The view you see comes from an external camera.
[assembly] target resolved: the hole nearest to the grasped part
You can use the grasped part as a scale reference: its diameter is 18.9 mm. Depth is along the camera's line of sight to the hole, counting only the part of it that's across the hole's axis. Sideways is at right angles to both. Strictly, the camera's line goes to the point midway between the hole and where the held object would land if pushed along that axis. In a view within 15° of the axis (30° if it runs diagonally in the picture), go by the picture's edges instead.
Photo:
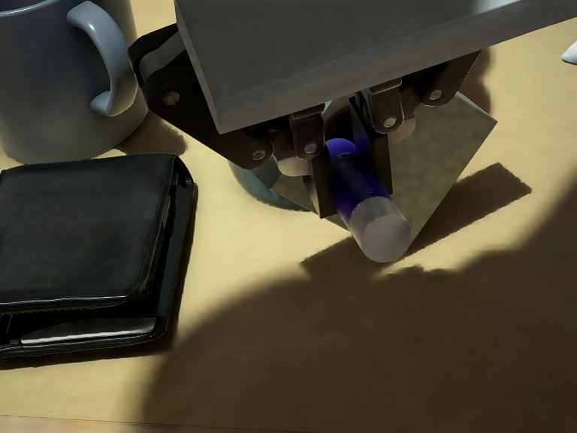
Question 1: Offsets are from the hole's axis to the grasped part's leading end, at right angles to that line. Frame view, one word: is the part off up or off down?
down
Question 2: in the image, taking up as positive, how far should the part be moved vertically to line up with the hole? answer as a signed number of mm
+10.6 mm
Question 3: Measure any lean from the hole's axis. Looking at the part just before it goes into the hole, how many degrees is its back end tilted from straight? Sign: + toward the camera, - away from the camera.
+12.7°
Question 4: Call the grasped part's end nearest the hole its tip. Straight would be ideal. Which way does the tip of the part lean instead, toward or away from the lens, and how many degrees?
Away from the lens, 12.7°
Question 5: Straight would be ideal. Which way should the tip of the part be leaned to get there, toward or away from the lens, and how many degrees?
Toward the lens, 12.7°
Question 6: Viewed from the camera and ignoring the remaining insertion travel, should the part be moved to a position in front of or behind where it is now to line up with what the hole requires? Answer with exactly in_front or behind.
behind
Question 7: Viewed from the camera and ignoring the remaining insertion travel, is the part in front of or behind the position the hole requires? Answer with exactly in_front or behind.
in_front
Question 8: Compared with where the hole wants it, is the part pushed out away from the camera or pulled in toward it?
Pulled in
